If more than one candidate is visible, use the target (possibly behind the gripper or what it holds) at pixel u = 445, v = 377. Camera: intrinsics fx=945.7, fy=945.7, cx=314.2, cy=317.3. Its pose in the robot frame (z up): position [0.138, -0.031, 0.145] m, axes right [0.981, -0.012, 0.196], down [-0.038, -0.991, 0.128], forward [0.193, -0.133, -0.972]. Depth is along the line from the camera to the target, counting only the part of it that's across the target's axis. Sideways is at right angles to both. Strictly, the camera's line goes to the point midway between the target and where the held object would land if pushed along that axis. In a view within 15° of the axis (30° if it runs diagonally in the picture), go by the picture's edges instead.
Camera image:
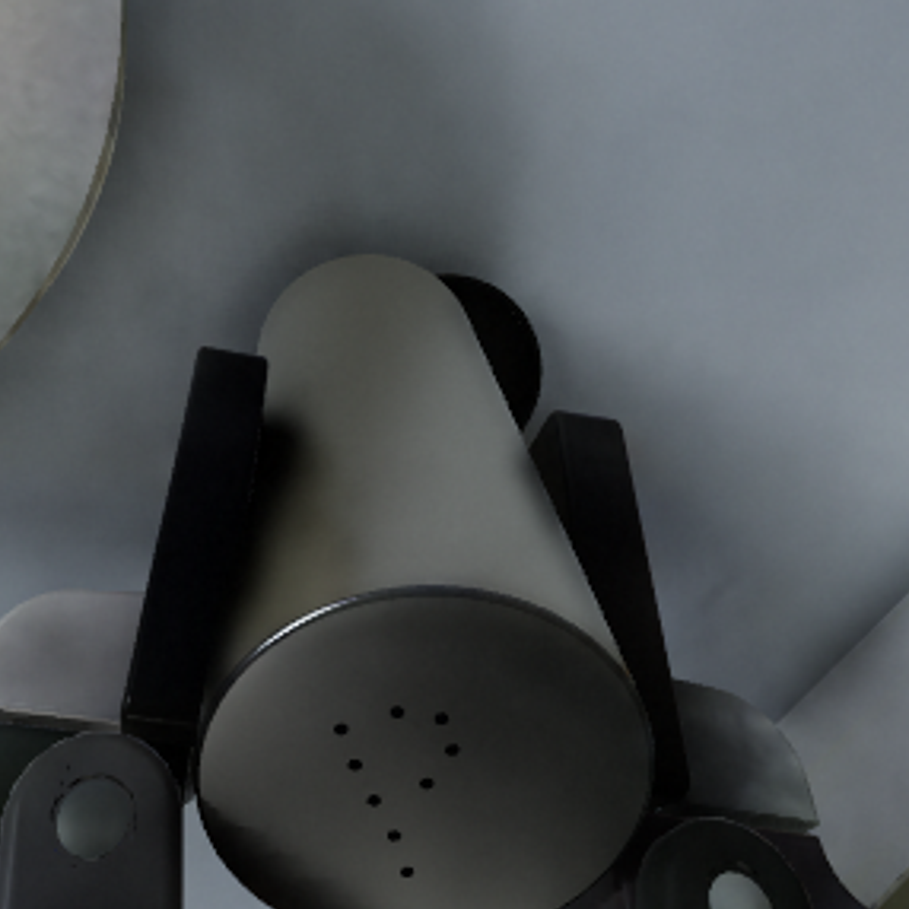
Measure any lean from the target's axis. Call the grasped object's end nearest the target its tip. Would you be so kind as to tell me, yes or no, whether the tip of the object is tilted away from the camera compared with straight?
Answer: Yes
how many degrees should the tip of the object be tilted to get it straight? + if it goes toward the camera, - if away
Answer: +3°
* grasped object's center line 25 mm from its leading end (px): [376, 436]
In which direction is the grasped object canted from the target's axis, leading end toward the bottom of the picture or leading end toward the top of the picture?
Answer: up
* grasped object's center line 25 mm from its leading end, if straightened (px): [418, 394]
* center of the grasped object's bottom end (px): [366, 359]
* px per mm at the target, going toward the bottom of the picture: 6.3
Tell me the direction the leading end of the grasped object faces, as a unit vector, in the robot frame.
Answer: [0.20, 0.20, -0.96]
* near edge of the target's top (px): [360, 324]
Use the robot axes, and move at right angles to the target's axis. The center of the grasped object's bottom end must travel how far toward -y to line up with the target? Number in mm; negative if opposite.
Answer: +5
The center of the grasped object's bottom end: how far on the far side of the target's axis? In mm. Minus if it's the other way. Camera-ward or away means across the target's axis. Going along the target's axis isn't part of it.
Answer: -15
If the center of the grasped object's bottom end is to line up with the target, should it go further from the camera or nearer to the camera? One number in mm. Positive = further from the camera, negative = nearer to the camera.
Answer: +15
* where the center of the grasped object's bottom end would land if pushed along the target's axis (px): [352, 349]
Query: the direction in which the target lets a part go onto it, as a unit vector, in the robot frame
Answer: [0.00, 0.00, -1.00]
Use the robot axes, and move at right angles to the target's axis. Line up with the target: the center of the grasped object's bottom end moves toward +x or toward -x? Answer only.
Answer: +x
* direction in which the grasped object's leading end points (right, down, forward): [0.00, -0.33, 0.94]
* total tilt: 16°
